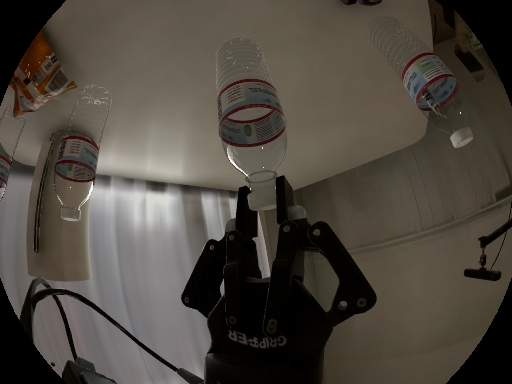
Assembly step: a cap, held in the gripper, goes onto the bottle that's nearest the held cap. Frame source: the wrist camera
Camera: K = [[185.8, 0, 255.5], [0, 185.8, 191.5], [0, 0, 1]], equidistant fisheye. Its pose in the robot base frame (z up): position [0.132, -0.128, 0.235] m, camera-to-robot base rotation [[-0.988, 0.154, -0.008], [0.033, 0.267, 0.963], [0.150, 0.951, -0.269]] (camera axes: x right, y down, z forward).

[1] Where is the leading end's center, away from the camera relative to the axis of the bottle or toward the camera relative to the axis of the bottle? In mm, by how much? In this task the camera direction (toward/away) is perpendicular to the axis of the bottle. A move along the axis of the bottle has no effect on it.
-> Hard to tell from this view: probably between 14.0 mm toward and 1.0 mm toward. A closer look or another angle would help.
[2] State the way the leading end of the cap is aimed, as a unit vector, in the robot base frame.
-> [-0.01, -0.01, -1.00]
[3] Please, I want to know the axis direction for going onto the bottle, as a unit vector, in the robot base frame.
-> [0.00, 0.00, -1.00]
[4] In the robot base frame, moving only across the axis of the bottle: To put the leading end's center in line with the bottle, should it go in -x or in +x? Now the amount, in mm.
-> +x, 0.4 mm
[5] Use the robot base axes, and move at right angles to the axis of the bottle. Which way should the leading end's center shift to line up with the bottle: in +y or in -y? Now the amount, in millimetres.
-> Can't tell exactly from this view: probably between 3.0 mm -y and 10.0 mm +y. I'd look again from closer, or from another side.
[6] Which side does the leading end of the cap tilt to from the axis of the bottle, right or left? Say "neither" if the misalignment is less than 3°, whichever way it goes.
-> neither
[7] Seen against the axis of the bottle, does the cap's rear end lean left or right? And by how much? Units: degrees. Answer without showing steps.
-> 0°
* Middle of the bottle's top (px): (263, 189)
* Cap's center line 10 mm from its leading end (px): (266, 205)
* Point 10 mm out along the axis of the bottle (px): (265, 200)
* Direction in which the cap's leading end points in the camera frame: [-0.15, -0.96, 0.25]
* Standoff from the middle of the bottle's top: 4.6 mm
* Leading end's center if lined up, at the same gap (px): (264, 194)
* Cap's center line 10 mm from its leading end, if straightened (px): (266, 205)
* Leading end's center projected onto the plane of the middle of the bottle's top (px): (263, 187)
